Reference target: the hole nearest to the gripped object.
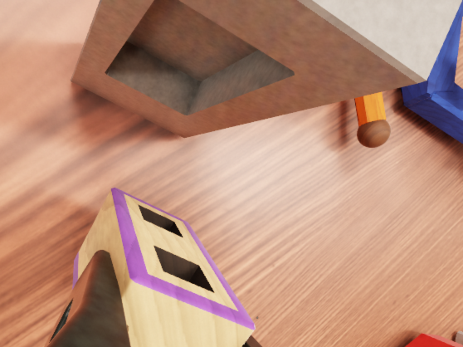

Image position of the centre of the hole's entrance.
(177, 73)
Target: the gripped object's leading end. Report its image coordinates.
(169, 241)
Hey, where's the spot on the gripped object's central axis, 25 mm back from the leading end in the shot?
(128, 310)
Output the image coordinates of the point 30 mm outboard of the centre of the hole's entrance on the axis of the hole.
(136, 175)
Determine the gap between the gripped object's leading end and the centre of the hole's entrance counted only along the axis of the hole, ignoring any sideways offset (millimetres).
43 mm
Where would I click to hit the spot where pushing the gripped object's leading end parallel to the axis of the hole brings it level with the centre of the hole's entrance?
(231, 94)
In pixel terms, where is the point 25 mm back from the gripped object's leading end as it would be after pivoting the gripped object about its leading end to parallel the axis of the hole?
(135, 322)
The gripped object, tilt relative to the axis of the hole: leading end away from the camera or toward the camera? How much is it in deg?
toward, 15 degrees
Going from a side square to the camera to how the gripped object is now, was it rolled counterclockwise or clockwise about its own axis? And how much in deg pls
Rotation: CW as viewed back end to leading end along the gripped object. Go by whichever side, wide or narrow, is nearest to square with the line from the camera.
clockwise, 22 degrees
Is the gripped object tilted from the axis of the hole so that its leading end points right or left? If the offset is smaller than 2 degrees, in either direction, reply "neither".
right
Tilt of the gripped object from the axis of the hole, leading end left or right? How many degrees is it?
right, 7 degrees
